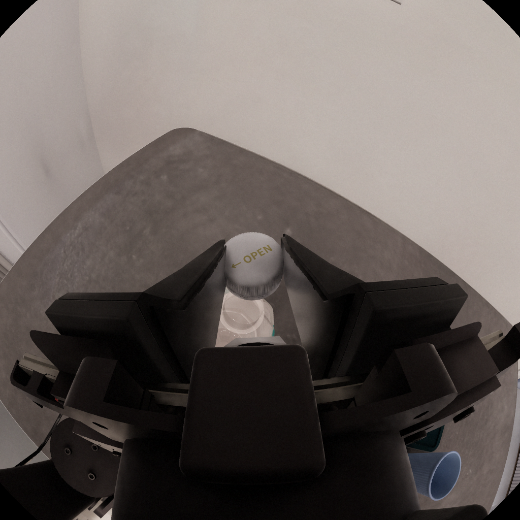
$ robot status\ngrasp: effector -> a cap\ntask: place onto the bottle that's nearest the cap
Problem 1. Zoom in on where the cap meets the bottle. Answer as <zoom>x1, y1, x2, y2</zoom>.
<zoom>210, 240, 330, 360</zoom>
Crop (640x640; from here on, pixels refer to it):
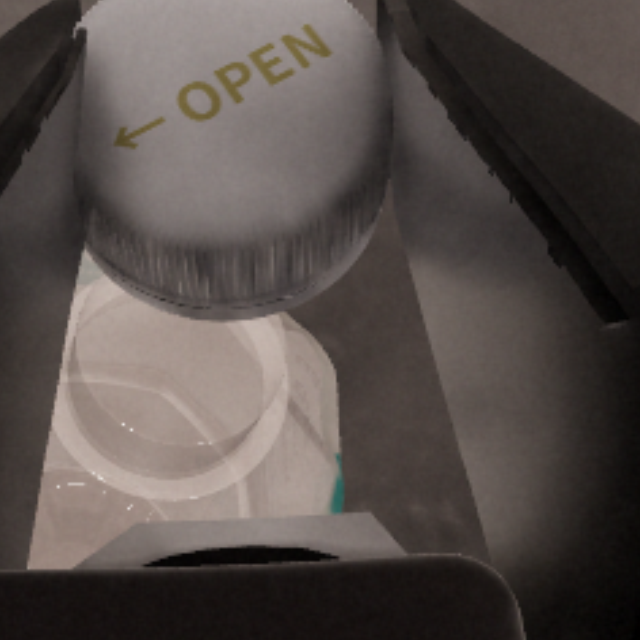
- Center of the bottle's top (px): [182, 342]
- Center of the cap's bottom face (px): [226, 176]
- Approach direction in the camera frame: [-0.20, 0.50, 0.84]
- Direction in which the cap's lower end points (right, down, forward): [0.02, 0.54, 0.84]
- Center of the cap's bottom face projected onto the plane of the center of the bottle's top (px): [179, 297]
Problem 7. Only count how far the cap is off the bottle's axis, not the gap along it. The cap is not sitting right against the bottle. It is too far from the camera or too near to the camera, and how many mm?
Too far from the camera, by 5.1 mm.
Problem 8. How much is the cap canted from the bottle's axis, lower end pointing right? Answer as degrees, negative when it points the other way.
13
